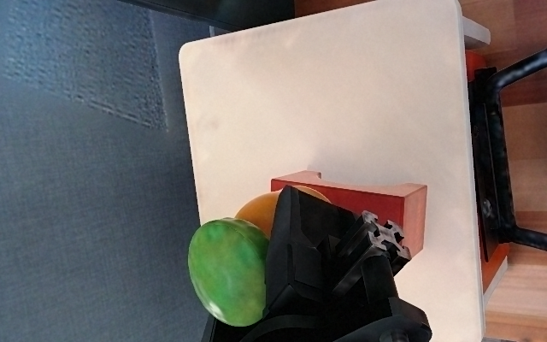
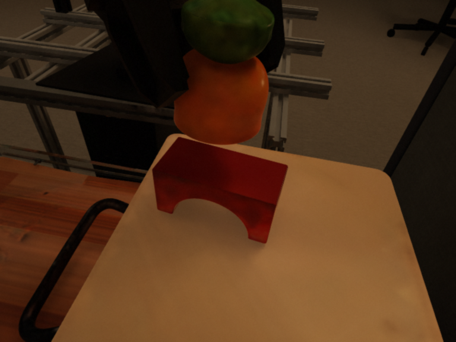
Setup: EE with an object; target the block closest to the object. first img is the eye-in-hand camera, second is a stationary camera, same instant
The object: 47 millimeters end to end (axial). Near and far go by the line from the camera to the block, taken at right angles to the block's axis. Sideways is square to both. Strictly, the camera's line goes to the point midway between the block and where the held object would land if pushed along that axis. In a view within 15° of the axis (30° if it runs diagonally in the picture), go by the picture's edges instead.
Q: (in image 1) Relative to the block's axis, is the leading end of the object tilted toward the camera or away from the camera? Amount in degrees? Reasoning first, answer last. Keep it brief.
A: If it were straight, the object would be seen about 34° from end-on
It's seen about 37° from end-on
Its rear end leans 37 - 34 = 3° away from the camera, so its leading end points toward the camera
Answer: toward, 3°
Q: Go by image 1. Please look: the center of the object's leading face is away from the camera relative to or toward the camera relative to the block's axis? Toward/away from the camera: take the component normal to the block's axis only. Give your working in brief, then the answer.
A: Image 1: leading end at (303, 235), block at (330, 221)
Image 2: leading end at (217, 120), block at (221, 166)
Let g be the gap along the axis, d the offset away from image 1's camera, and s the offset downward in image 1
s ≈ 0.3 mm
In image 1 it looks 10.9 mm out along the axis: 0.51 g + 0.86 d = 10.9
In image 2 it looks 19.5 mm out along the axis: 0.75 g + 0.16 d + 0.64 s = 19.5
Solving: g = 26.4 mm, d = -3.0 mm
Answer: toward
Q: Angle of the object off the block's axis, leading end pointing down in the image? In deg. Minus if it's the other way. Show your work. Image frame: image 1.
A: Leading end at (303, 235)
30 mm back along its center line: (252, 261)
If it were straight, that would be at (254, 258)
The difference has a component of 1.5 px down in the image
At about 3.23 px/mm, that's 1.5 / 3.23 = 0.5 mm
Its rear end leans asin(0.5 / 30) = 1° that way, so its leading end points up in the image
Answer: -1
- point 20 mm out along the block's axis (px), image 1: (305, 232)
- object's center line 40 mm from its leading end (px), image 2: (227, 18)
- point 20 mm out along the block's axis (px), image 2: (223, 132)
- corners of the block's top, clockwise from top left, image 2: (177, 135), (289, 164), (276, 205), (150, 168)
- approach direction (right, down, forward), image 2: [-0.06, 0.74, 0.67]
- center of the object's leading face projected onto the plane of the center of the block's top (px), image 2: (215, 166)
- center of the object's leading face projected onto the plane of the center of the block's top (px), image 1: (336, 219)
